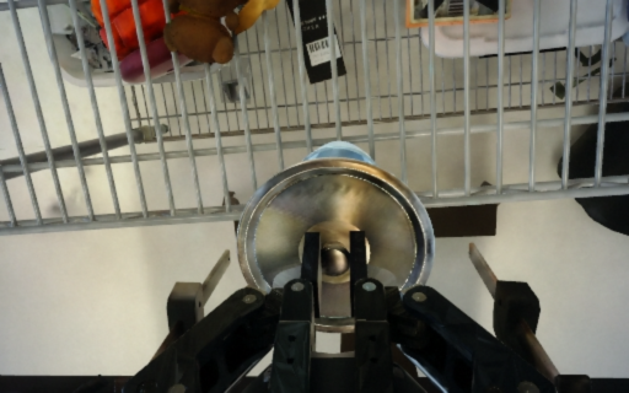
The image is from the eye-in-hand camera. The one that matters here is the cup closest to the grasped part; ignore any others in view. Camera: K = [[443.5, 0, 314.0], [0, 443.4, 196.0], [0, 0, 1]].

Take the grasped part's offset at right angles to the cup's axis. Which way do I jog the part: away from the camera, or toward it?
toward
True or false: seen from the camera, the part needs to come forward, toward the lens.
True
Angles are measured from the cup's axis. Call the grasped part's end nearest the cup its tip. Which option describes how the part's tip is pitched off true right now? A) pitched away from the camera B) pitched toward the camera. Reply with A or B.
B
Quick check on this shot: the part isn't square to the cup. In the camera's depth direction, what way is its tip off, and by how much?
Toward the camera, 5.4°
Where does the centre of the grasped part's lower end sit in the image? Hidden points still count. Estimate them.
(334, 248)
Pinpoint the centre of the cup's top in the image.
(337, 194)
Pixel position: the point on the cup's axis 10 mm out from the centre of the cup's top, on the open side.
(337, 199)
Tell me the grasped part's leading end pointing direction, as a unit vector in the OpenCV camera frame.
[0.06, -0.35, 0.93]
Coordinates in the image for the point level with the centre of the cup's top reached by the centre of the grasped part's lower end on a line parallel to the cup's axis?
(334, 243)
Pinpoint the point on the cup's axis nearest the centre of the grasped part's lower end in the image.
(337, 198)
